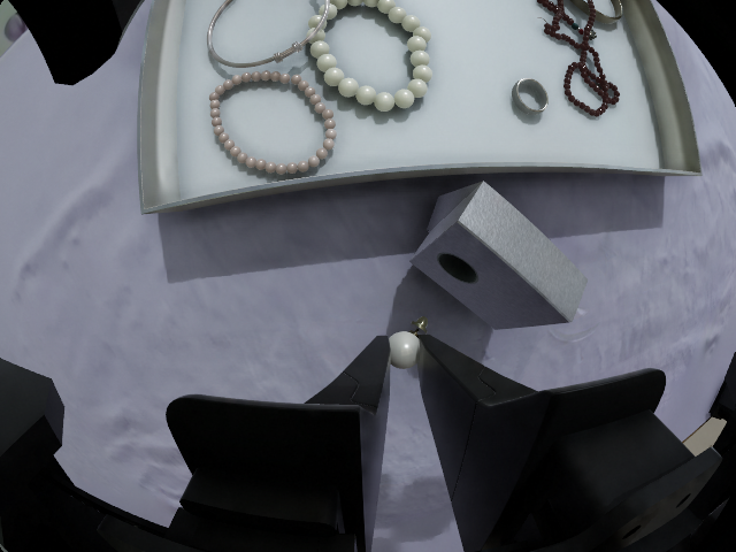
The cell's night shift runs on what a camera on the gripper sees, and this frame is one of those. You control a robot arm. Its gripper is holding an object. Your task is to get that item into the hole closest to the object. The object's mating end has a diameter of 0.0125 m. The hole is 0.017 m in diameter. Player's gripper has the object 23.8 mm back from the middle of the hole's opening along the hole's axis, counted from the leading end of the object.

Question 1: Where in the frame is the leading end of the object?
(425, 317)
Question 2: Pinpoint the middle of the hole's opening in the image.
(457, 268)
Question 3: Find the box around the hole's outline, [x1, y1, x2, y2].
[438, 254, 476, 282]
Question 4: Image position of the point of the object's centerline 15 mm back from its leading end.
(401, 352)
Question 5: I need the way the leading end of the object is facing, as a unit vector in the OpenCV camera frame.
[0.58, -0.77, 0.26]
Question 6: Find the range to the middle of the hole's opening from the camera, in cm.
12.3 cm
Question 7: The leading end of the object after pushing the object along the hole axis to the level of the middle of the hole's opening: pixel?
(458, 266)
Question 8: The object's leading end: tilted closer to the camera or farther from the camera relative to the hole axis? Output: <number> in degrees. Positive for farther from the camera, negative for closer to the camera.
0
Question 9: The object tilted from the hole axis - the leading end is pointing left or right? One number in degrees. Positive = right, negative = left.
0
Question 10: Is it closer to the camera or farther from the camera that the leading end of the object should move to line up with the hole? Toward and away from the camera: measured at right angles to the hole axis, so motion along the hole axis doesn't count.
farther
